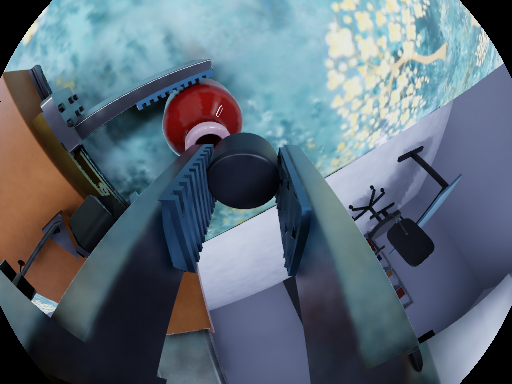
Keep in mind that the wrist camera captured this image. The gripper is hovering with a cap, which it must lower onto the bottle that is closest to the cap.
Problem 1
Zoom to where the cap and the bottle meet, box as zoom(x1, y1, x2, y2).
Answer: zoom(160, 60, 310, 210)
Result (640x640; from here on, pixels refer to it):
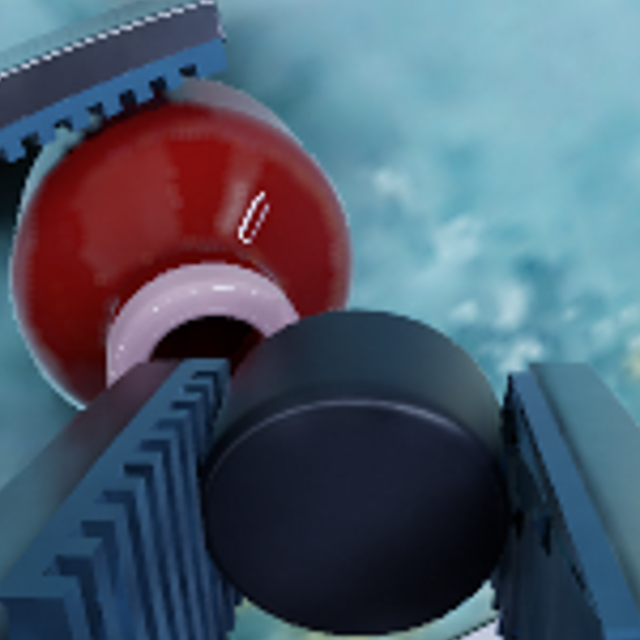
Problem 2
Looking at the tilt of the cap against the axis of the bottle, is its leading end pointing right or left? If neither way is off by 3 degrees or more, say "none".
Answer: Right
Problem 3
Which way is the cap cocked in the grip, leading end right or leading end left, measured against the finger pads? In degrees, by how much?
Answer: 0 degrees
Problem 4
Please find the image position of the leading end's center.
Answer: (360, 436)
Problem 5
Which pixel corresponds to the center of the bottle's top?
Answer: (211, 380)
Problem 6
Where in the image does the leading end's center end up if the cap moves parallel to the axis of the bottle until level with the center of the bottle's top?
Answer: (318, 354)
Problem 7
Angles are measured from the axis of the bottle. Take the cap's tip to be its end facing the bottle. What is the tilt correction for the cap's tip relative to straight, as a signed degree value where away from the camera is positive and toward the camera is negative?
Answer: -9°
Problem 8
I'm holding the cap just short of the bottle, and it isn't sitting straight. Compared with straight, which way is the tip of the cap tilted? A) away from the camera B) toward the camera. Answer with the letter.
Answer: A
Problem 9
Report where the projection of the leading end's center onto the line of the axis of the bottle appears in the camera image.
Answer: (237, 469)
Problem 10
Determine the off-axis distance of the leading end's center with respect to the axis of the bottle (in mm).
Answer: 12 mm
